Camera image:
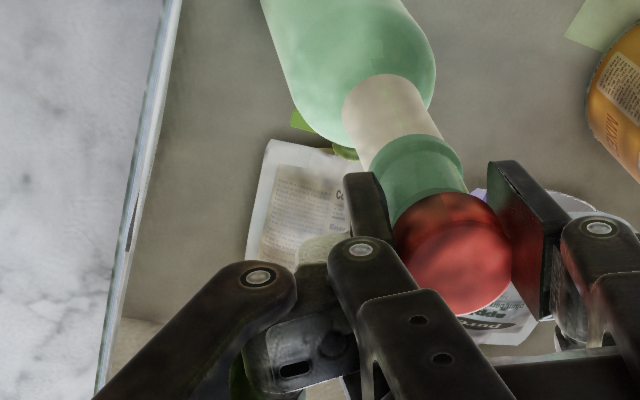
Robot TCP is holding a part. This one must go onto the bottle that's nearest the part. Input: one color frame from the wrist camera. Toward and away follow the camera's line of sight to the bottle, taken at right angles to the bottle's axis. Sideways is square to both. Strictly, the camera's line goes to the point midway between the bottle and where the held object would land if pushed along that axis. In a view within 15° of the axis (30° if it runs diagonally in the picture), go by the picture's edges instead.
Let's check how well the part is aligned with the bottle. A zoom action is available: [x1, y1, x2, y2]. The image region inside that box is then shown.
[360, 120, 560, 320]
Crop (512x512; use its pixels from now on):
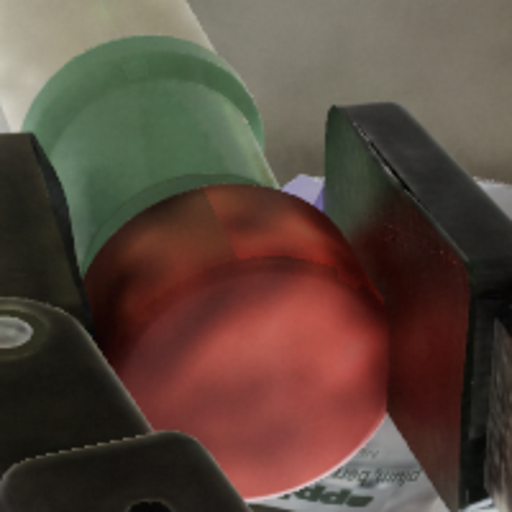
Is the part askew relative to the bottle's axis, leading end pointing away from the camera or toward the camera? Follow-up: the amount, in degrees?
5 degrees away
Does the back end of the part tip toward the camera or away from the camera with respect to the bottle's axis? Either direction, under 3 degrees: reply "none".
Toward
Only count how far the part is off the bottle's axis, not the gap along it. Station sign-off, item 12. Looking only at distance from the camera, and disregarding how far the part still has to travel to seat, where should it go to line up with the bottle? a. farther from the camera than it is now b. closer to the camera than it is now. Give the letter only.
b
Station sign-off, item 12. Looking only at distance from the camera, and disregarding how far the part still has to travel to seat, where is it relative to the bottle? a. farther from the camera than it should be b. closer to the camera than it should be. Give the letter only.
a
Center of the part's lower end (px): [216, 306]
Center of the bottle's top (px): [192, 268]
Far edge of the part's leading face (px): [262, 412]
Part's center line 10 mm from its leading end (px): [244, 366]
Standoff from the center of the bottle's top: 0.4 cm
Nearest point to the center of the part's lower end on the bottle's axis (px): [203, 294]
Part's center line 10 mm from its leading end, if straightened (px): [246, 374]
